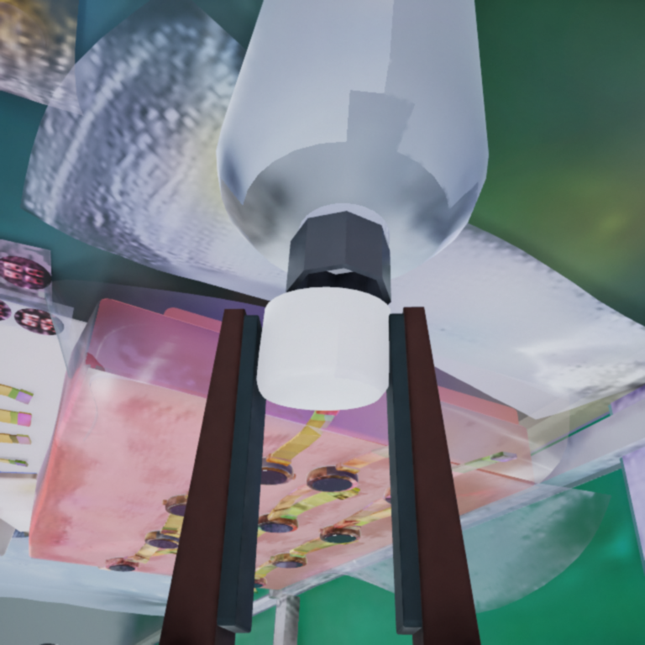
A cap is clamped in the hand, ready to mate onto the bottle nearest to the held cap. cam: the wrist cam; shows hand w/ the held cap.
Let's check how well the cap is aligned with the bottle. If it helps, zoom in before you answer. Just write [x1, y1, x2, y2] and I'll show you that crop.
[210, 250, 410, 450]
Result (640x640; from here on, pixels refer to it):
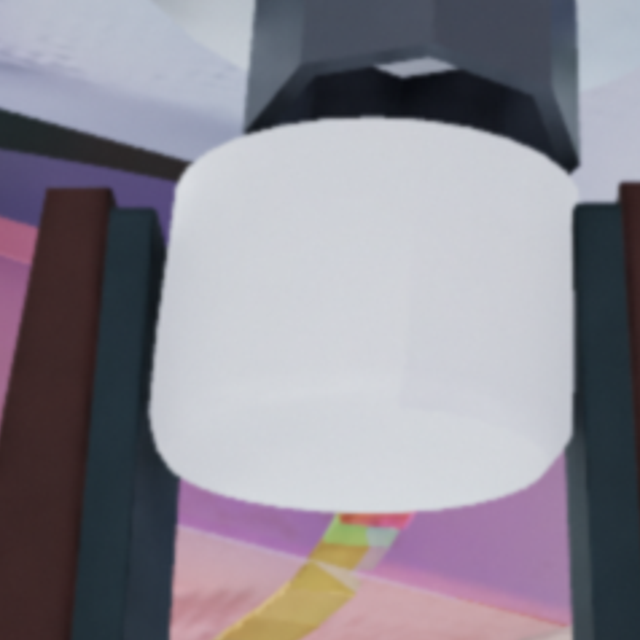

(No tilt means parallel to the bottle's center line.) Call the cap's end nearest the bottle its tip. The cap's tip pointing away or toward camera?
toward

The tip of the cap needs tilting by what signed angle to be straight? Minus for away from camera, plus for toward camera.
-11°

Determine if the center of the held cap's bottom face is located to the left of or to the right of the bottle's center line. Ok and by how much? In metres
0.0024 m left

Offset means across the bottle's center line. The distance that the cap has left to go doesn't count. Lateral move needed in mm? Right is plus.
2.4 mm

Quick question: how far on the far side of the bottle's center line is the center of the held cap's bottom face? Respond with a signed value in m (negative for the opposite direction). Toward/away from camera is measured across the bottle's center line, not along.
0.0021

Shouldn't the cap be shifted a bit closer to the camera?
Yes

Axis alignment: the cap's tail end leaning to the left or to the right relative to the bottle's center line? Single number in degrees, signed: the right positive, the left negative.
1

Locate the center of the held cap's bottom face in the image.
(376, 206)

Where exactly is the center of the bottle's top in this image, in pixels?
(414, 149)

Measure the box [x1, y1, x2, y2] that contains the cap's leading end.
[175, 117, 579, 279]

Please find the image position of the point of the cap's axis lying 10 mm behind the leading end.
(374, 342)

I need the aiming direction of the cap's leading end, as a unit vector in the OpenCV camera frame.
[0.02, -0.92, 0.39]

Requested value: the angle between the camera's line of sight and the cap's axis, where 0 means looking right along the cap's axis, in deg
66

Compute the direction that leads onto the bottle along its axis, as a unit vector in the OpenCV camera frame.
[0.04, -0.83, 0.56]

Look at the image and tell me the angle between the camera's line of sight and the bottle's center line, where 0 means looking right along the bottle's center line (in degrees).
54

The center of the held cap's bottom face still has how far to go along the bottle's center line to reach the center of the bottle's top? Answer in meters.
0.0035 m

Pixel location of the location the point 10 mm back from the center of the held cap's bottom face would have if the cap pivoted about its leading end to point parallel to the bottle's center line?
(371, 329)

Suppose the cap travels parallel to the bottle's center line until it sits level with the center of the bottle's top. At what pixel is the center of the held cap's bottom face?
(378, 165)

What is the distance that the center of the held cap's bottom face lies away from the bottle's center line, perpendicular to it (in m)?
0.0032
